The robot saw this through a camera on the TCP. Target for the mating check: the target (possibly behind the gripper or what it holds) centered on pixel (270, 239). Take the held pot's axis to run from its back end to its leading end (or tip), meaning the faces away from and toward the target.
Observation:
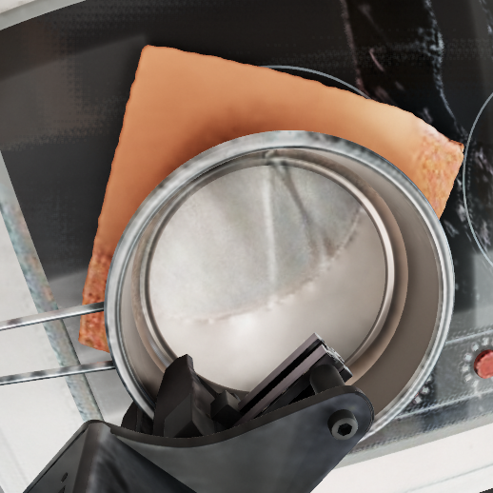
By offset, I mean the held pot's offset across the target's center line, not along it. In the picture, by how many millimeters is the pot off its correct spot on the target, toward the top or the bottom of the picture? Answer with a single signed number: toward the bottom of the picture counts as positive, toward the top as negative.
+15 mm
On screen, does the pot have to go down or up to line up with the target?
Up
